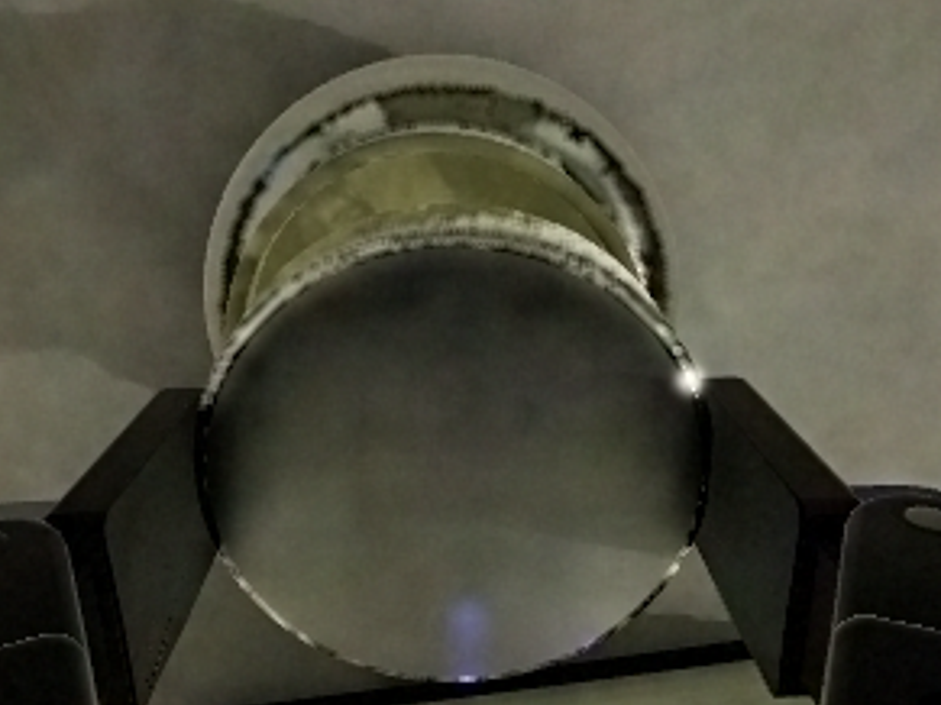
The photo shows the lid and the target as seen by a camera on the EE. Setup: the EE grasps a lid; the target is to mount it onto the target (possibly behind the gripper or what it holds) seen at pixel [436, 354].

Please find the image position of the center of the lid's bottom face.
(453, 436)
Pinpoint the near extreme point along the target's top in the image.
(450, 131)
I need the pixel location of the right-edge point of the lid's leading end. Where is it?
(685, 449)
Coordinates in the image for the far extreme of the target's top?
(423, 543)
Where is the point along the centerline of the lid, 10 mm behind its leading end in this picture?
(453, 474)
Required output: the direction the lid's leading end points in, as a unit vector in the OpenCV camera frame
[0.00, -0.42, 0.91]
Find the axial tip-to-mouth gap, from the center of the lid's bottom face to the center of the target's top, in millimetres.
10.7
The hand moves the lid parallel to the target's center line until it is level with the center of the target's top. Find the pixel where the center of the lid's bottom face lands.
(454, 407)
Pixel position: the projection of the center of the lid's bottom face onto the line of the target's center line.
(433, 379)
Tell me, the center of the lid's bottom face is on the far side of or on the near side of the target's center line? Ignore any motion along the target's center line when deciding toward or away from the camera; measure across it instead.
far side
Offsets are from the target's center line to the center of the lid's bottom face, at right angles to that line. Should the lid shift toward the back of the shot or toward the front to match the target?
Toward the front
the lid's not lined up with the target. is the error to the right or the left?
to the right
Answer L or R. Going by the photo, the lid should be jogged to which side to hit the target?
L
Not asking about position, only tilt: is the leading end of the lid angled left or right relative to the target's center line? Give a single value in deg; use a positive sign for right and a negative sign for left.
-1.5
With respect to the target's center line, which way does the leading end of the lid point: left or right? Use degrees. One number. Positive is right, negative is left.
-1.5
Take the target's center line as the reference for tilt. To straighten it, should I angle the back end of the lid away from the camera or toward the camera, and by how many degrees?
Toward the camera, 4.6 degrees
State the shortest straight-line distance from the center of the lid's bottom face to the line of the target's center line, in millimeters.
8.5
